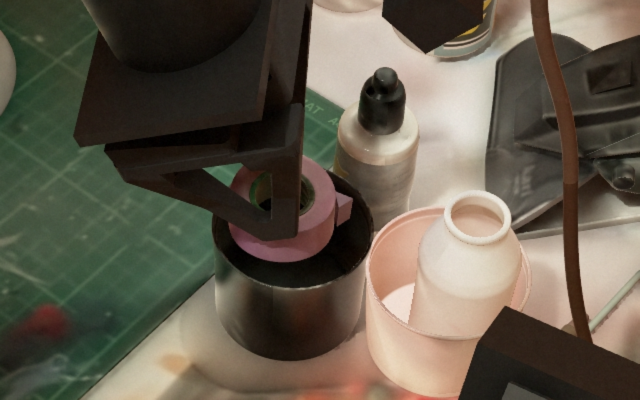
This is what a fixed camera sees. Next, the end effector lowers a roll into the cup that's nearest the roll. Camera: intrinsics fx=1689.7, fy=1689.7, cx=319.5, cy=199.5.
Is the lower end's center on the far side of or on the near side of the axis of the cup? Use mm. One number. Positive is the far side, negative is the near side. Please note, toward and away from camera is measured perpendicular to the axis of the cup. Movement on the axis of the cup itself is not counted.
-1.9
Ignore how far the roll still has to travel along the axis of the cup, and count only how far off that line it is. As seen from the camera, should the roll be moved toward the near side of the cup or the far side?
far
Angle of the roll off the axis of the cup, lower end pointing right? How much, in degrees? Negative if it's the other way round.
-1
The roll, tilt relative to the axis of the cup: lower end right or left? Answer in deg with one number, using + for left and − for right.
1
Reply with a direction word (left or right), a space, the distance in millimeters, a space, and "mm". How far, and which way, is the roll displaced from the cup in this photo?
left 4.9 mm
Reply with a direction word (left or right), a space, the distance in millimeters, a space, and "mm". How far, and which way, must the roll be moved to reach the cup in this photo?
right 4.9 mm
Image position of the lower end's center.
(281, 220)
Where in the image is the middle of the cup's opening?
(293, 224)
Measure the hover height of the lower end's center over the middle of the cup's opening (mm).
4.4
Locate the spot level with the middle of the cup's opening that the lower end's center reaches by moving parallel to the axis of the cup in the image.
(280, 227)
